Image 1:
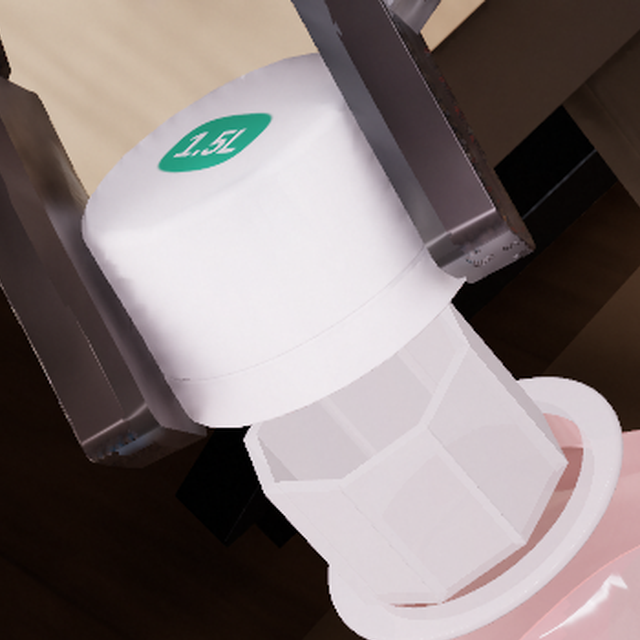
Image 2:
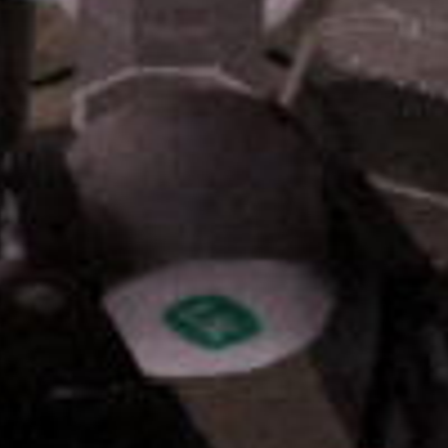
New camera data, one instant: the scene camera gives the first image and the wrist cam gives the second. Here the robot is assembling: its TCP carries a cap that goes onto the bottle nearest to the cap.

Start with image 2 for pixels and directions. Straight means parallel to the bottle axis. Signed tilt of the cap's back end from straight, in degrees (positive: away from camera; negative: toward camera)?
-10°
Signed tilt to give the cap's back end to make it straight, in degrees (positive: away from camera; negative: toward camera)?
+10°
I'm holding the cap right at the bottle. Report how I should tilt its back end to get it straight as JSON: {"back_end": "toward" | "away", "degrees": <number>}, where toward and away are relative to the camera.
{"back_end": "away", "degrees": 10}
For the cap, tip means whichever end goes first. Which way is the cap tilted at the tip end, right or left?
Left
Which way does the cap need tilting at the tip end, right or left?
Right
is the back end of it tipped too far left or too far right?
right
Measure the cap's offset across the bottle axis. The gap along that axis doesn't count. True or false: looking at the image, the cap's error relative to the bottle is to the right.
True
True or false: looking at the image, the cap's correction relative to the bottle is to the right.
False
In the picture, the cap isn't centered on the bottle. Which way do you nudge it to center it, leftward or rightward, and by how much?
Leftward, 2.4 mm
